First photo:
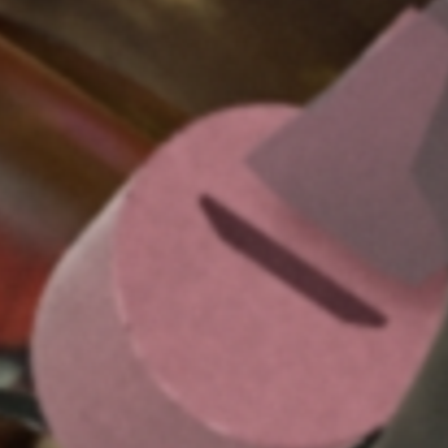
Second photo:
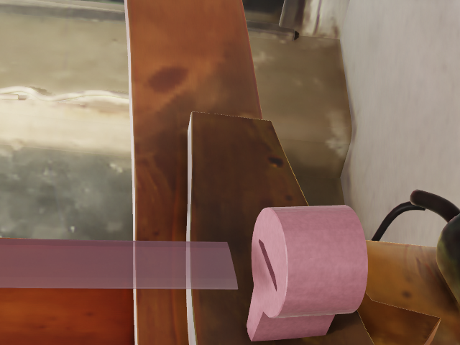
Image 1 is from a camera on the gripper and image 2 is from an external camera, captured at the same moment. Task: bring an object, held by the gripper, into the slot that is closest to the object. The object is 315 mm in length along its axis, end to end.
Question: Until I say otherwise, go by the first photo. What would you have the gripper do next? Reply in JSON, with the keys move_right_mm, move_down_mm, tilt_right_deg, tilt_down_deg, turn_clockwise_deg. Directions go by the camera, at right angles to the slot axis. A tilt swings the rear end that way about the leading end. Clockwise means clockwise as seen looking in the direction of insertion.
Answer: {"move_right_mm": 1.8, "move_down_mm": -0.6, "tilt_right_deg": -3, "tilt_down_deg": -2, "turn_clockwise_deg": 0}
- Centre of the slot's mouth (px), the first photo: x=289, y=268
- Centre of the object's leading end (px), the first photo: x=327, y=225
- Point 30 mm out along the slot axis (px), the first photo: x=360, y=203
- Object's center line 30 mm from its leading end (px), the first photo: x=413, y=163
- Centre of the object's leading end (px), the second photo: x=232, y=264
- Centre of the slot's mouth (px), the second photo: x=268, y=262
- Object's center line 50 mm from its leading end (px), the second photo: x=141, y=263
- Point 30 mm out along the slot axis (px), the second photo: x=215, y=265
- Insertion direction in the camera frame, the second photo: [0.96, -0.02, 0.29]
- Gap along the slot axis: 21 mm
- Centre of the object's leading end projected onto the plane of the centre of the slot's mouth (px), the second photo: x=269, y=262
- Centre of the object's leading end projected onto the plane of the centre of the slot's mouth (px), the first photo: x=279, y=270
